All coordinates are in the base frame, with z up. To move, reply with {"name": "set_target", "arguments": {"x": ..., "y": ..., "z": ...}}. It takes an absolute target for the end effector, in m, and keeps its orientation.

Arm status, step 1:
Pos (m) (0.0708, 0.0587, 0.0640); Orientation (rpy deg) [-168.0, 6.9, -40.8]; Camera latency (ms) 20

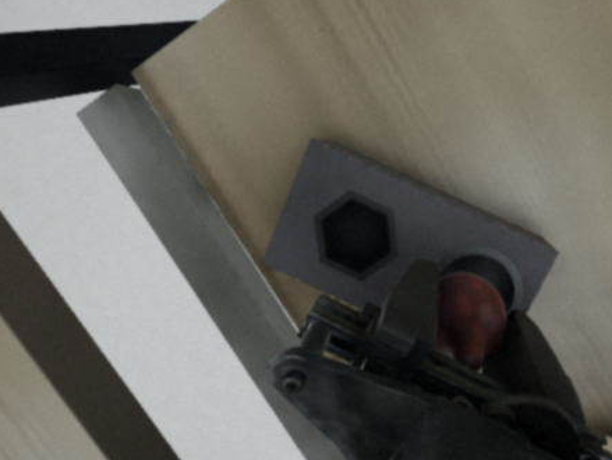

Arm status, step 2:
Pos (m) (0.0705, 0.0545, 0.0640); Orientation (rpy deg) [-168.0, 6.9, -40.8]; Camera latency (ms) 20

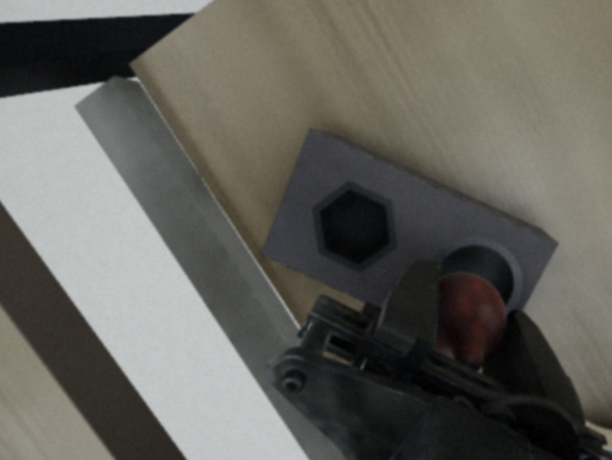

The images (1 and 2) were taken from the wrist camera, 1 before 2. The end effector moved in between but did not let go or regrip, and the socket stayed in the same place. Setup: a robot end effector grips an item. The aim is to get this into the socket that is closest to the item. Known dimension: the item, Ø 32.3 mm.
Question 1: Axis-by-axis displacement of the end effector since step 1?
(-0.0003, -0.0042, 0.0000)
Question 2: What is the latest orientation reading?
[-168.0, 6.9, -40.8]
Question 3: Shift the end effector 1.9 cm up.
{"name": "set_target", "arguments": {"x": 0.0705, "y": 0.0545, "z": 0.0830}}
